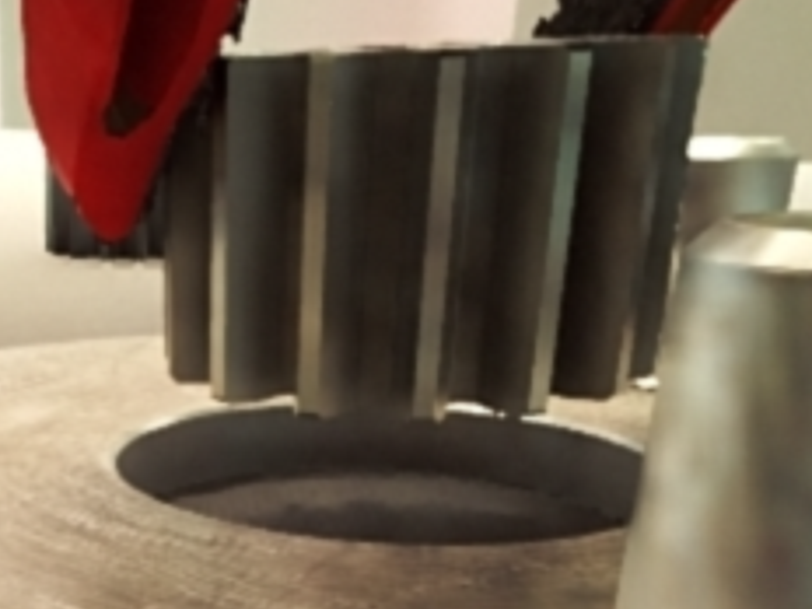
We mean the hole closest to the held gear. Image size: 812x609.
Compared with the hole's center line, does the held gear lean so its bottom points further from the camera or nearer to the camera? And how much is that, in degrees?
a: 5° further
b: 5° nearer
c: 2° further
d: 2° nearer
c
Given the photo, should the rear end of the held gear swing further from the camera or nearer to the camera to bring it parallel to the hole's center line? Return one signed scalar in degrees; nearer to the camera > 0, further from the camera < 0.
-2
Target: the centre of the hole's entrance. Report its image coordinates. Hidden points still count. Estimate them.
(386, 458)
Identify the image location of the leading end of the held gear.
(399, 362)
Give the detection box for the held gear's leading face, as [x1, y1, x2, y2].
[165, 317, 652, 424]
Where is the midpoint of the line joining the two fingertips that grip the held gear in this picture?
(363, 189)
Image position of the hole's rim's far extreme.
(392, 399)
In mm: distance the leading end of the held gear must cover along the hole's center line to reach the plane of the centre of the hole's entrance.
8.7 mm
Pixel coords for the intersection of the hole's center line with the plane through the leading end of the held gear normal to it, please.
(395, 362)
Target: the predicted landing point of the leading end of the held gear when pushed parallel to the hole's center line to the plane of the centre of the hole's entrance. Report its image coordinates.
(389, 458)
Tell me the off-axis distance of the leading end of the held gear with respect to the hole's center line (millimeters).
0.3
